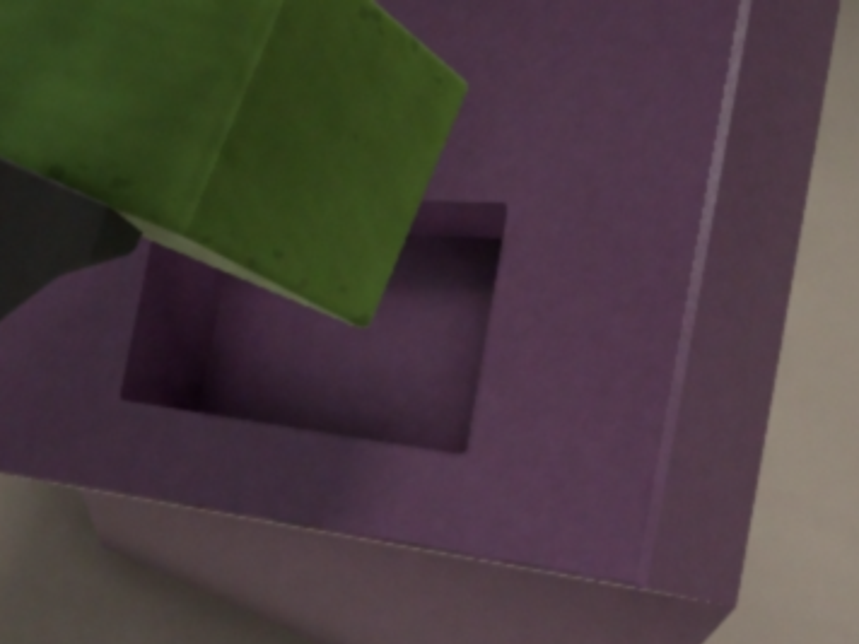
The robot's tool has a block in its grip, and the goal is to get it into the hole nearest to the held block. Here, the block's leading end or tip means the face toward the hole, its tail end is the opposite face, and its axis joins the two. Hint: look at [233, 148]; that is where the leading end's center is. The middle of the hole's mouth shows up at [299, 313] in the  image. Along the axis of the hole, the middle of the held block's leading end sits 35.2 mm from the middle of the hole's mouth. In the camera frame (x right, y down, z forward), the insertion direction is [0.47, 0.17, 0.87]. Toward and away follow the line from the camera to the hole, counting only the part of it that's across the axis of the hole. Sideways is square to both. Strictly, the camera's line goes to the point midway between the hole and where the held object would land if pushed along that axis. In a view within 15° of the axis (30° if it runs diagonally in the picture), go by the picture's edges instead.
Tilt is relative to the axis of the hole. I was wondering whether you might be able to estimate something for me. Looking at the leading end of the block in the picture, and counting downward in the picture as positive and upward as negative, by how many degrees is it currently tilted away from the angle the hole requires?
+4°

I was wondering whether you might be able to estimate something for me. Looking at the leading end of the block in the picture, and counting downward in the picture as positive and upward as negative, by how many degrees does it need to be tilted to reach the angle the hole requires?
-4°

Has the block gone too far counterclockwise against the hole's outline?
No

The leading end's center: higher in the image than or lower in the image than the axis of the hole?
Higher

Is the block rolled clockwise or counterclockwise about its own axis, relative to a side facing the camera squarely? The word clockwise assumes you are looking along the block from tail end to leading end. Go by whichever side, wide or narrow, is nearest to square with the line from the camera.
Counterclockwise

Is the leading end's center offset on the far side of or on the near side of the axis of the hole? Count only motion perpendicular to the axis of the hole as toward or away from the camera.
Near side

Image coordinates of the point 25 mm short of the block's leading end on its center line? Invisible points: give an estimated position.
[62, 41]

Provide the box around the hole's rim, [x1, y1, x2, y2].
[115, 195, 514, 454]

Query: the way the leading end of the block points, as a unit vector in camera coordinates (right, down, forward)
[0.45, 0.23, 0.86]

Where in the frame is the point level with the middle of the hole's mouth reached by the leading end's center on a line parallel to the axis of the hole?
[412, 241]

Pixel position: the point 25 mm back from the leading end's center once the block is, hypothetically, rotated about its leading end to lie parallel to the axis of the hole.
[57, 56]

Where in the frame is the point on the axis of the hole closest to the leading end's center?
[107, 237]
